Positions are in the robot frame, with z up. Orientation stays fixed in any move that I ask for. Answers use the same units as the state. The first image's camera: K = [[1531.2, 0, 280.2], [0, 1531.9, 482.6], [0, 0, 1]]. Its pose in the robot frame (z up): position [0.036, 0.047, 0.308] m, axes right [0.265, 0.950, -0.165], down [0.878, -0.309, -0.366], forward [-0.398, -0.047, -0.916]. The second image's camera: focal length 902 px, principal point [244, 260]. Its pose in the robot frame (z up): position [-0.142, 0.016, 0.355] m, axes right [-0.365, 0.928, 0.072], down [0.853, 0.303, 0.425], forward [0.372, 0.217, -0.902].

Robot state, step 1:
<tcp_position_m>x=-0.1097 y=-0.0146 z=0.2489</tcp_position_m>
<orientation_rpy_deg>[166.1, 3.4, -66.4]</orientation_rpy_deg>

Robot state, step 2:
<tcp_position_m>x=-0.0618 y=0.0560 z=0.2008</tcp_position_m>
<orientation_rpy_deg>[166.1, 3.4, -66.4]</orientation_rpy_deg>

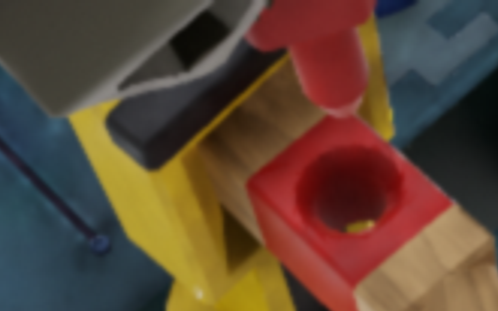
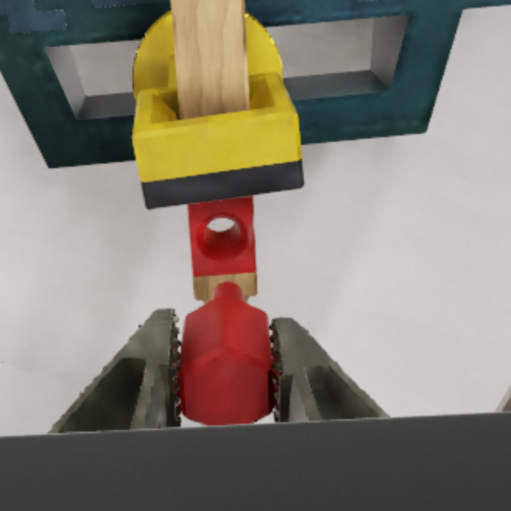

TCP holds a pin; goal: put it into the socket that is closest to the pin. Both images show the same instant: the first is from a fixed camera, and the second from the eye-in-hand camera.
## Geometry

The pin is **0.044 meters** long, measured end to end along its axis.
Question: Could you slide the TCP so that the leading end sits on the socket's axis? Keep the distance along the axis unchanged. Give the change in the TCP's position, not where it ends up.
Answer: x=-0.0028 y=-0.0013 z=0.0000
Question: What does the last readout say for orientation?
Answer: [166.1, 3.4, -66.4]
